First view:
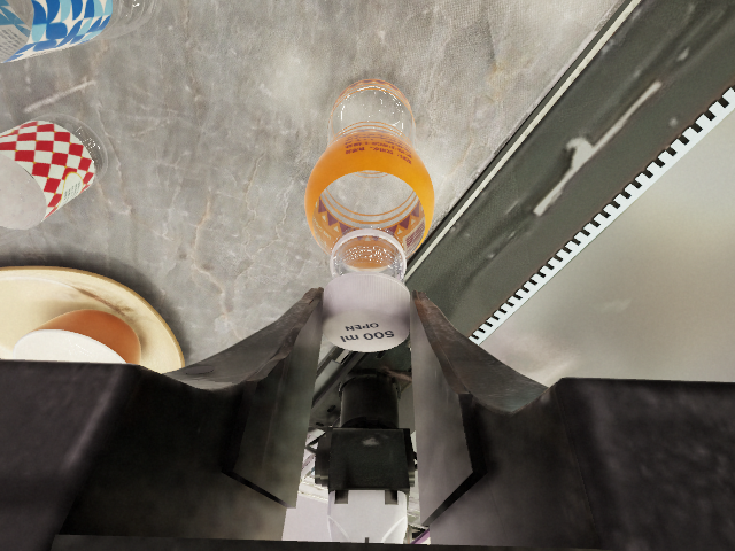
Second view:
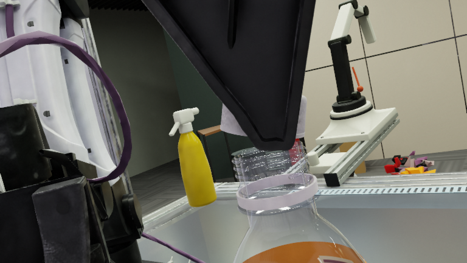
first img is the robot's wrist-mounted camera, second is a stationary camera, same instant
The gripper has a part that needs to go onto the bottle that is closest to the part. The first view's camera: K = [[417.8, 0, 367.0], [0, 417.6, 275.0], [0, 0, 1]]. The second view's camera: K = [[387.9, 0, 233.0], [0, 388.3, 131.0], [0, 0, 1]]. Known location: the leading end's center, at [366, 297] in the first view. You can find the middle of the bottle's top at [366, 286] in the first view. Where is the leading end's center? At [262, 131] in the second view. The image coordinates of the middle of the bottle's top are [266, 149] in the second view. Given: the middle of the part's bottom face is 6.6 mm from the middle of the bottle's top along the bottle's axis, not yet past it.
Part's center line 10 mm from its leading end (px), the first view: [365, 322]
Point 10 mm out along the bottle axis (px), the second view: [260, 122]
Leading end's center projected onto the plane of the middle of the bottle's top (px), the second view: [265, 149]
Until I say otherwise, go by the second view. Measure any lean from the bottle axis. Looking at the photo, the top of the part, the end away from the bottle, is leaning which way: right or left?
right
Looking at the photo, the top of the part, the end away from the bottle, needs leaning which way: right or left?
left
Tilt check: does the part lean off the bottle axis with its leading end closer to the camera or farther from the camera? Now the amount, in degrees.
1° farther
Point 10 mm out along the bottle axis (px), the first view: [366, 304]
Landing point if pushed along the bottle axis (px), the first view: [366, 286]
